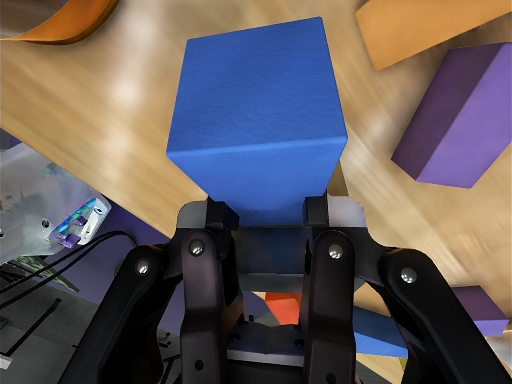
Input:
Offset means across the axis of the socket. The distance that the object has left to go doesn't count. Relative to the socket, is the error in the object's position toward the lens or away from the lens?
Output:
Toward the lens

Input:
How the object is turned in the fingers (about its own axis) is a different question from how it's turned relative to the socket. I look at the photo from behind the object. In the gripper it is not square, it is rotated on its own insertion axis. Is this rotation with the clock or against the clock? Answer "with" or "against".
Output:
against

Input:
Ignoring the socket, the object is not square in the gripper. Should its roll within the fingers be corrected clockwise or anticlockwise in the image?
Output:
Clockwise

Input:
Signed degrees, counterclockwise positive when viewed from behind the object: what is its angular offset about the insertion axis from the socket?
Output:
+2

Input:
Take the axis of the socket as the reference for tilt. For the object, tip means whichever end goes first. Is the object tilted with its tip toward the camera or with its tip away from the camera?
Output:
It's tilted 15° with its tip away from the camera.
